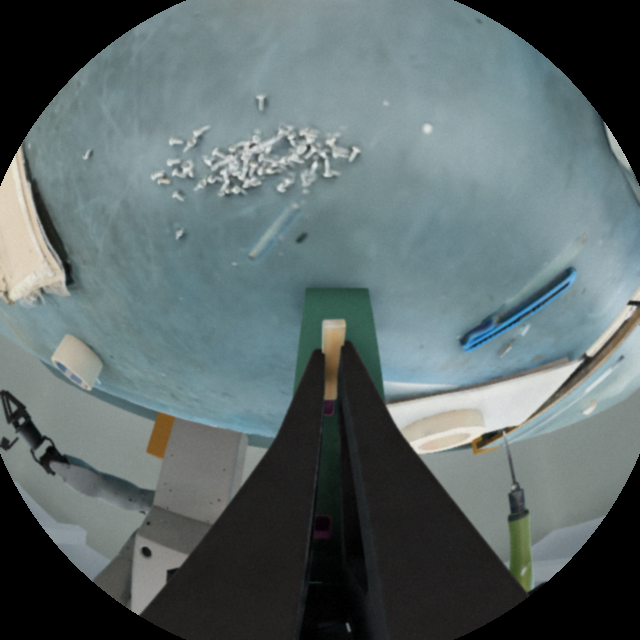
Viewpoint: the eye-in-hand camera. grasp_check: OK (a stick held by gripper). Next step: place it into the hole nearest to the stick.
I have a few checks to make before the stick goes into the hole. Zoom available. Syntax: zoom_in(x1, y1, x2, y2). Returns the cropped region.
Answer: zoom_in(290, 330, 390, 430)
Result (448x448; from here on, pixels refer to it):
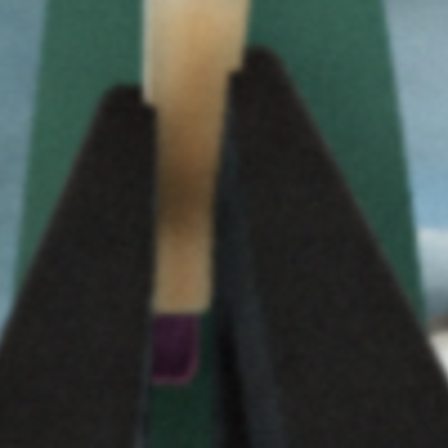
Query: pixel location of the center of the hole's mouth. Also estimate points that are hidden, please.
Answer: x=131, y=335
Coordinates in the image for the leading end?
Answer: x=176, y=300
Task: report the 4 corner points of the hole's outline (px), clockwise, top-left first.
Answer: x=74, y=293, x=192, y=295, x=191, y=378, x=68, y=375
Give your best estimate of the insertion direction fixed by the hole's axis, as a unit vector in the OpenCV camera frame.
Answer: [0.03, 0.70, 0.72]
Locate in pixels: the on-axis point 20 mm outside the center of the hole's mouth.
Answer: x=123, y=233
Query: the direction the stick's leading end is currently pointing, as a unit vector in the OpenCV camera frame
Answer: [0.00, 0.67, 0.74]
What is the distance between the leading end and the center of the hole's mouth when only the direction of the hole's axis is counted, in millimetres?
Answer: 8.6 mm
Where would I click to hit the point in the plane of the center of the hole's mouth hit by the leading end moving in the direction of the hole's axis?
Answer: x=175, y=338
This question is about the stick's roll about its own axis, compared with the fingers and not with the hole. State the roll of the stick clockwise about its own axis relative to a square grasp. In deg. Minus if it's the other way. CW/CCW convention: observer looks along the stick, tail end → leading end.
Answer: -4
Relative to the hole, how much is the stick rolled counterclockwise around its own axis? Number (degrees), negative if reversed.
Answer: 5
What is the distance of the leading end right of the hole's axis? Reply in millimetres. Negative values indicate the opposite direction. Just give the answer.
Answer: 4.2
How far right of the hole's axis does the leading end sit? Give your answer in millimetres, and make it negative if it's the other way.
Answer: 4.2
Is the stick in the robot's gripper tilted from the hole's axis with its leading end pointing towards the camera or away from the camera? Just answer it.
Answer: Away
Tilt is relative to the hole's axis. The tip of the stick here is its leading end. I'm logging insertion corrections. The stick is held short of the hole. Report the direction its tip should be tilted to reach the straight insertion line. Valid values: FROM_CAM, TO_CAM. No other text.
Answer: TO_CAM
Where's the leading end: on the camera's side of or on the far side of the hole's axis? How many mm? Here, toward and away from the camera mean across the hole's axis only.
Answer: Camera's side, 0.5 mm
